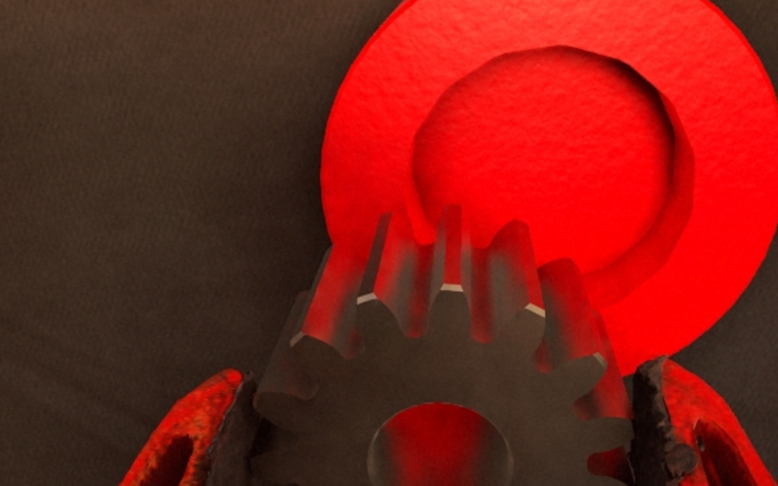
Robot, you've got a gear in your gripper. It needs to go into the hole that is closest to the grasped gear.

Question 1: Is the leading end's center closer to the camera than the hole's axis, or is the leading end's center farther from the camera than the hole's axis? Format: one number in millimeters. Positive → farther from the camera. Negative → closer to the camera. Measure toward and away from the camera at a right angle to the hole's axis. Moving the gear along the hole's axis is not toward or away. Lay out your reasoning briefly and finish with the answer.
Leading end at [445, 350], hole at [547, 190]
Gap along the axis ≈ 27.0 mm
Pushed straight in, it lands at [451, 270]
Its miss has a component of 75.5 px farther from the camera
Scale that way ≈ 5.8 px/mm
Offset = 75.5 / 5.8 = 13.0 mm
=> 13.0

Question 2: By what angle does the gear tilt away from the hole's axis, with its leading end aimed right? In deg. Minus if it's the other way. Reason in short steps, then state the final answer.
Leading end at [445, 350]
20 mm back along its center line: [441, 436]
If it were straight, that would be at [438, 436]
The difference has a component of 3.0 px right
At about 8.77 px/mm, that's 3.0 / 8.77 = 0.3 mm
Its back end leans asin(0.3 / 20) = 1° that way, so its leading end points left
=> -1
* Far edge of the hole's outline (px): [551, 320]
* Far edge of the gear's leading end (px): [455, 481]
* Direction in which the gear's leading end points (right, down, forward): [0.07, -0.35, 0.94]
